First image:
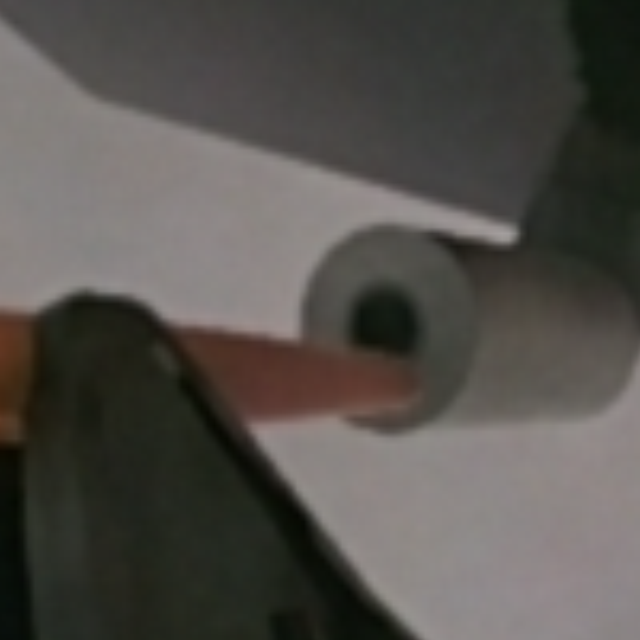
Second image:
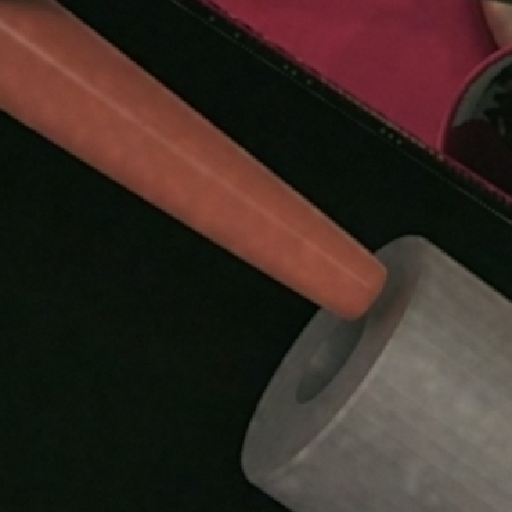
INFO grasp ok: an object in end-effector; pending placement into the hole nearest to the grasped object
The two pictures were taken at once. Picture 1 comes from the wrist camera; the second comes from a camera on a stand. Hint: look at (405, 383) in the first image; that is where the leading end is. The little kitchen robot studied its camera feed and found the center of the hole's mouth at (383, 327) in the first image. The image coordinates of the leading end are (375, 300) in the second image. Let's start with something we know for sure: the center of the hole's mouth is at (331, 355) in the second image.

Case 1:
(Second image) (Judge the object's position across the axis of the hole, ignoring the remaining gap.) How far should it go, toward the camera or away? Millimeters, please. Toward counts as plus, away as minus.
-5 mm
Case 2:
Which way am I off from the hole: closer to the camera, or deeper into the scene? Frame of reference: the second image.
Closer to the camera.
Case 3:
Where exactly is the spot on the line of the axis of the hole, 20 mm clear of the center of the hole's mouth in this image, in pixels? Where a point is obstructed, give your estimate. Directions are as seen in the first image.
(300, 323)
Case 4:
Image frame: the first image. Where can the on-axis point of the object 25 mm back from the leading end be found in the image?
(298, 380)
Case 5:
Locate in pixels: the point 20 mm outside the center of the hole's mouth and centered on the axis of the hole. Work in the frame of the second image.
(166, 238)
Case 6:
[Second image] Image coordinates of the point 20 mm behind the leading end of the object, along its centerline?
(207, 181)
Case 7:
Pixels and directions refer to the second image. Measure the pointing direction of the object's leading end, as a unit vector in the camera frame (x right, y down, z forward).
[0.76, 0.54, 0.36]
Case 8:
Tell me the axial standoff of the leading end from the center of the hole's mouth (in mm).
1
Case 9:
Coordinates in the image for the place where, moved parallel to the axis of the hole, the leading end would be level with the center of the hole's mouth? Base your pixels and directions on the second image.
(383, 305)
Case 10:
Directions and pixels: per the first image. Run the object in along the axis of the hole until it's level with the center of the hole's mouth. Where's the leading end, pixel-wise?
(409, 383)
